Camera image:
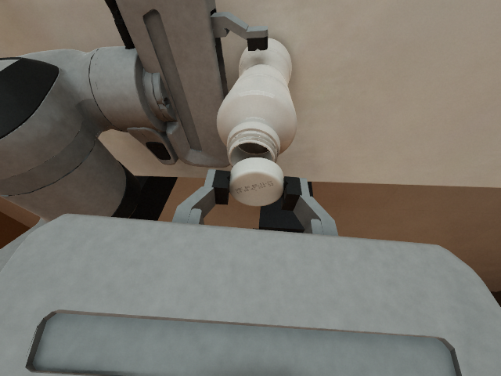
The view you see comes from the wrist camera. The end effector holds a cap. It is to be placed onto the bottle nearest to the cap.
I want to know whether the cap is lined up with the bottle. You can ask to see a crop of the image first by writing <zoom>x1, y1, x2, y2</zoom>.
<zoom>180, 90, 300, 210</zoom>
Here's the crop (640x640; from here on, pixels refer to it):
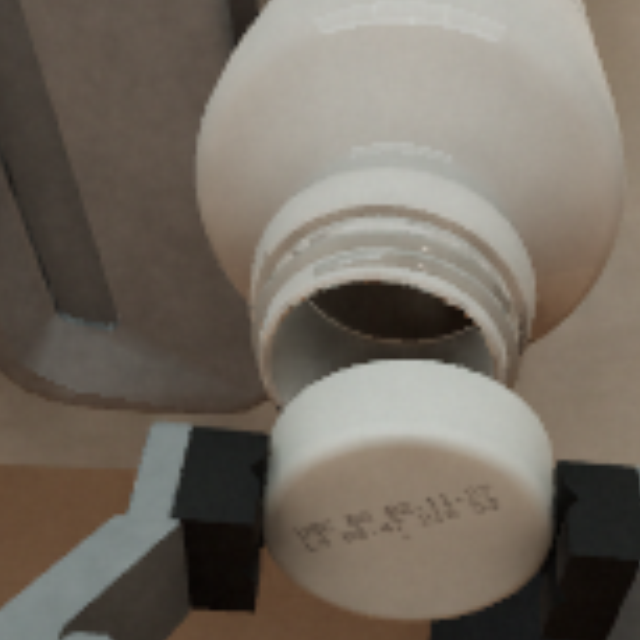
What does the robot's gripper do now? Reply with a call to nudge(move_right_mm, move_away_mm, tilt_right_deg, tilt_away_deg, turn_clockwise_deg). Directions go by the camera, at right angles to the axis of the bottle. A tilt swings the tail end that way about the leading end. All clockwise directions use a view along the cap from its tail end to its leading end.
nudge(-5.4, -10.4, -3, 1, 0)
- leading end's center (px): [408, 467]
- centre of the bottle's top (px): [380, 376]
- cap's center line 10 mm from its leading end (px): [406, 522]
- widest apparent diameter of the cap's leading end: 284 px
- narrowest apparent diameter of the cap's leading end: 200 px
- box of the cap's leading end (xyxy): [267, 357, 551, 557]
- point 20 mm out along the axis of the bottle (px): [363, 488]
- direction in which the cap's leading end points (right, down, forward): [0.05, -0.75, 0.66]
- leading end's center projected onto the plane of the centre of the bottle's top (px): [412, 436]
